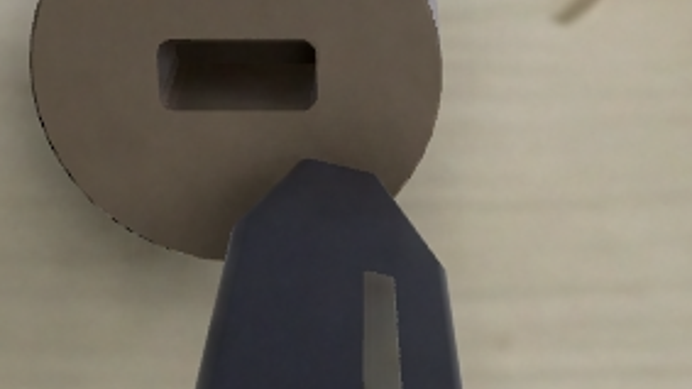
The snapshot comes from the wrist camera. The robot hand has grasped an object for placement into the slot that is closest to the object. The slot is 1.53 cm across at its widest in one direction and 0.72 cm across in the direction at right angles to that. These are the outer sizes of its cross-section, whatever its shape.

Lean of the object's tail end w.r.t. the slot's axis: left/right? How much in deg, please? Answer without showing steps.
right, 0.5 deg
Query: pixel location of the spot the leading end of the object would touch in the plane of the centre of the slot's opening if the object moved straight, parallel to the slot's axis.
[338, 161]
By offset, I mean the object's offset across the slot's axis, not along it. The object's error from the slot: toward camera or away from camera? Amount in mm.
Away from camera, 7.2 mm.
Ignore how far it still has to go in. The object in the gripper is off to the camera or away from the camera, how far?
Away from the camera, 7.2 mm.
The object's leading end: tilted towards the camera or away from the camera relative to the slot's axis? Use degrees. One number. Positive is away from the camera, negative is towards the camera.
-1.0
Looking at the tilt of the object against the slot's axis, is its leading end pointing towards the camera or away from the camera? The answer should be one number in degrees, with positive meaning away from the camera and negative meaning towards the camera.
-1.0
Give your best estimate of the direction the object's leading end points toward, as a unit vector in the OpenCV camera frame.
[-0.09, -0.40, 0.91]
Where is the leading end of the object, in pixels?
[337, 177]
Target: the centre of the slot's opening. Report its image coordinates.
[237, 75]
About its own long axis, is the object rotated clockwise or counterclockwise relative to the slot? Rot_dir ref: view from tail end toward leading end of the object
clockwise
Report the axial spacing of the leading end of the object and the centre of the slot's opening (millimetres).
4.6 mm
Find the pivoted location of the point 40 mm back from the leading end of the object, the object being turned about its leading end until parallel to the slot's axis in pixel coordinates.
[326, 347]
